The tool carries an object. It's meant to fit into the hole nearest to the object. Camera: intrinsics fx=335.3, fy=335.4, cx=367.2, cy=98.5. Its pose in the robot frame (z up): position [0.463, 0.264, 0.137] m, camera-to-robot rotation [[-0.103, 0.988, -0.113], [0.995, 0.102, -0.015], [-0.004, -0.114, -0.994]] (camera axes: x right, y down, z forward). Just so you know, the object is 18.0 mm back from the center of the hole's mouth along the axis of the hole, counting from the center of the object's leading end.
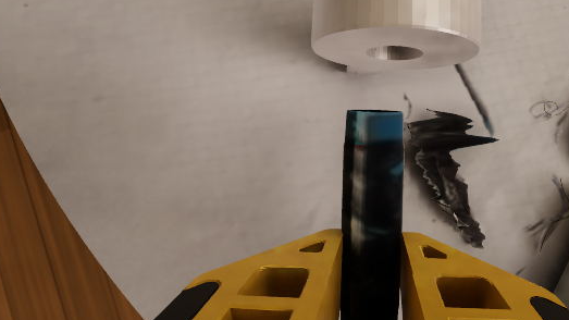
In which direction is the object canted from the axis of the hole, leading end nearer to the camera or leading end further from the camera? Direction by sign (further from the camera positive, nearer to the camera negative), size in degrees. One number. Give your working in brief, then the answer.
If it were straight, the object would be seen about 85° from end-on
It's seen about 93° from end-on
Its rear end leans 93 - 85 = 8° further from the camera, so its leading end points nearer to the camera
Final answer: -8
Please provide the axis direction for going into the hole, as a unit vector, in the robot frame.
[-1.00, -0.07, 0.00]
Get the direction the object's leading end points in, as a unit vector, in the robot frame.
[-0.99, -0.07, 0.12]
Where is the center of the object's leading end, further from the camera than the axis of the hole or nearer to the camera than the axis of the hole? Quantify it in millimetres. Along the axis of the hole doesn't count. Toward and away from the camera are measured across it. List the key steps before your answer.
Leading end at [375, 110], hole at [394, 53]
Gap along the axis ≈ 18.0 mm
Pushed straight in, it lands at [377, 43]
Its miss has a component of 9.8 px nearer to the camera
Scale that way ≈ 0.94 px/mm
Offset = 9.8 / 0.94 = 10.4 mm
Final answer: 10.4 mm nearer
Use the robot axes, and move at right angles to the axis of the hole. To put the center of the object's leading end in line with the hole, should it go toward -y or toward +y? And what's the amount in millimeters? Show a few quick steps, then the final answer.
Move to the right ≈ 4.8 mm, along [-0.07, 1.00, 0.04]
Move further from the camera ≈ 10.5 mm, along [0.00, 0.04, -1.00]
y: 4.8 × 1.0 + 10.5 × 0.04 = 5.2 mm
Final answer: 5.2 mm +y
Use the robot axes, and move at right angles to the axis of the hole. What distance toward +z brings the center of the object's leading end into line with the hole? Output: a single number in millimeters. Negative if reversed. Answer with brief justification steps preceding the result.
Move to the right ≈ 4.8 mm, along [-0.07, 1.00, 0.04]
Move further from the camera ≈ 10.5 mm, along [0.00, 0.04, -1.00]
z: 4.8 × 0.04 + 10.5 × -1.0 = -10.3 mm
Final answer: -10.3
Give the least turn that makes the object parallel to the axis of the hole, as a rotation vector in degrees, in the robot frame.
[0, -7, 0]
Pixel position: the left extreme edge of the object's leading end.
[346, 110]
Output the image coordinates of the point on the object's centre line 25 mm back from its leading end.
[372, 206]
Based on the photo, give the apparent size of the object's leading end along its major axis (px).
57
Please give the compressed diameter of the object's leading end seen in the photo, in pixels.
3
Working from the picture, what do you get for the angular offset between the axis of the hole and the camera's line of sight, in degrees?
76
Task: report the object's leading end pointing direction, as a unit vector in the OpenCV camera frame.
[0.03, -1.00, -0.01]
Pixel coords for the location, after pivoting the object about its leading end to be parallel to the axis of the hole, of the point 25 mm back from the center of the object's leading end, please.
[371, 209]
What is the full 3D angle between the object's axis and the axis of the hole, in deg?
7
